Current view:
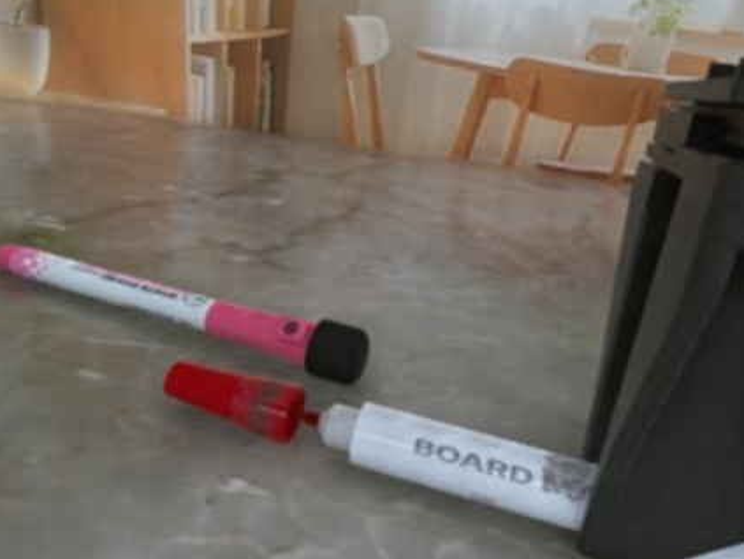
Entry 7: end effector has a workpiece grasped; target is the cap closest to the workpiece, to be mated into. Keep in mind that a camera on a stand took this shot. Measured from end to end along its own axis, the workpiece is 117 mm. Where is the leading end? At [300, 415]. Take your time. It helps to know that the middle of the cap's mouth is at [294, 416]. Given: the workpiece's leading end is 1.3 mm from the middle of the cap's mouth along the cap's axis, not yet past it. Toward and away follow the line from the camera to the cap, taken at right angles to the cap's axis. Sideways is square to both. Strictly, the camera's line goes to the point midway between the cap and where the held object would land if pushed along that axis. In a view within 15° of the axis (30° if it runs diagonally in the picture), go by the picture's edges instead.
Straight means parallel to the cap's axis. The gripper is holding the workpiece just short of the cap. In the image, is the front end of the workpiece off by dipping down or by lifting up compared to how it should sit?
down

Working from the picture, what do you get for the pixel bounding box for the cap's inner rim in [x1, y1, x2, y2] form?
[282, 390, 305, 443]

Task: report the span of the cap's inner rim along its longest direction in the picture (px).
56 px

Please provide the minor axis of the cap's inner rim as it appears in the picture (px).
15 px

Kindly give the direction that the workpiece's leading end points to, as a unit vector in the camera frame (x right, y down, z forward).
[-0.96, -0.18, 0.22]

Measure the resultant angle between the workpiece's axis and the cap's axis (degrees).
1.7°
